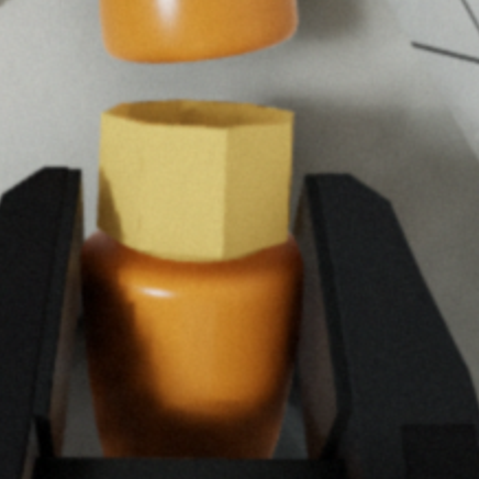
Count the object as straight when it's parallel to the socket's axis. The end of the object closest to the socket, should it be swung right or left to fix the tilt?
It should be swung left.
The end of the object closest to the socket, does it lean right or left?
It leans right.
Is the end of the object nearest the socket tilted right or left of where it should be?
right
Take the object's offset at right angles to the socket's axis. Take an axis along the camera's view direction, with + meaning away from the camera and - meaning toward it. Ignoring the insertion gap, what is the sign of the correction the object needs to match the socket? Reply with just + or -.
+
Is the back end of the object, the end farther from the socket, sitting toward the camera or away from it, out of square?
Toward the camera
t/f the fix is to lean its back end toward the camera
false
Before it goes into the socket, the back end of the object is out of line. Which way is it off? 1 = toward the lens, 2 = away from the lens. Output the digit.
1
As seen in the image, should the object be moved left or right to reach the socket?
Right
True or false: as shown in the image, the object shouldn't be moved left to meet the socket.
True
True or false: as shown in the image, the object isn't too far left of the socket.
False
